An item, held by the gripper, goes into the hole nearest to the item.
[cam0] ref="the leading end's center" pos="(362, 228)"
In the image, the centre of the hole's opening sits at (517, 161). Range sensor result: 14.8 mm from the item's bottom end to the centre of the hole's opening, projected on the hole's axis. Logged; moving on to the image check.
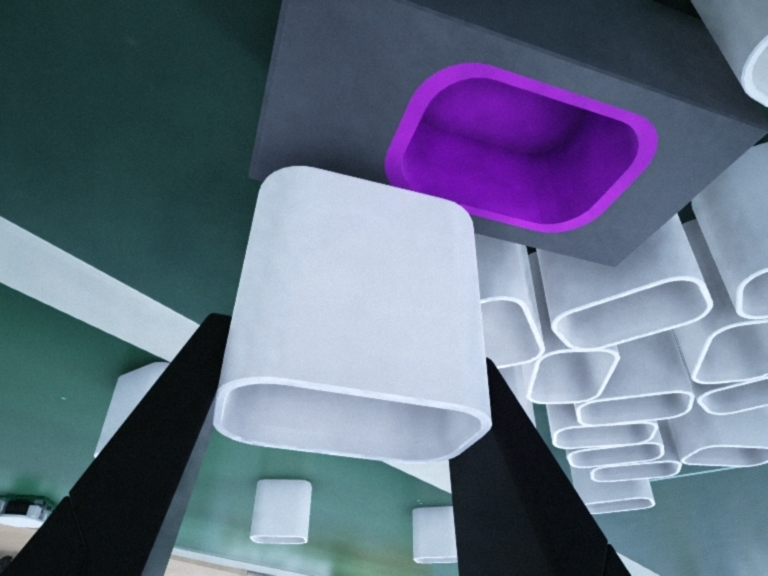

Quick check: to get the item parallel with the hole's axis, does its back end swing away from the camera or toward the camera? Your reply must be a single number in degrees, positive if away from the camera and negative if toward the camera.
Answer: 0
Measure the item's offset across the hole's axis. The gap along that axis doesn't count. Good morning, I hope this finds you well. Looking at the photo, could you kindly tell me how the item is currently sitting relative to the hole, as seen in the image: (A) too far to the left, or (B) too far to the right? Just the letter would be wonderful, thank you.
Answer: A
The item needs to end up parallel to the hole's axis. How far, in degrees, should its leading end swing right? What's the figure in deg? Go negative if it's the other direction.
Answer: -1
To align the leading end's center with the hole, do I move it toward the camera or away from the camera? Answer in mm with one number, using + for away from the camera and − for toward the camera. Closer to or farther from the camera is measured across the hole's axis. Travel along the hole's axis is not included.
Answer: 0
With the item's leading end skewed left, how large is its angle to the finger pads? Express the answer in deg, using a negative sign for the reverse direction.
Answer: 0
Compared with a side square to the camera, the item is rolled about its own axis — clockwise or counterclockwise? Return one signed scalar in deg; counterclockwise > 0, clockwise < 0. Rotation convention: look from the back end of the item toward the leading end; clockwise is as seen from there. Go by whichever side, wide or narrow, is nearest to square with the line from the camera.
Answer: -13
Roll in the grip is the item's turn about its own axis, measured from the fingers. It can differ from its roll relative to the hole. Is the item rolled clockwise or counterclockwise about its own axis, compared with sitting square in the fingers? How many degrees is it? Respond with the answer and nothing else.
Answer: clockwise, 1 degree
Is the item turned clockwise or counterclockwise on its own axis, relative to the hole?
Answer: counterclockwise
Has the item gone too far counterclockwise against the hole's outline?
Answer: Yes
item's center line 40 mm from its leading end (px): (351, 416)
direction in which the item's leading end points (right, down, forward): [0.02, -0.82, 0.58]
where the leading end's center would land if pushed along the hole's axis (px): (364, 177)
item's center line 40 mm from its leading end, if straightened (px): (354, 416)
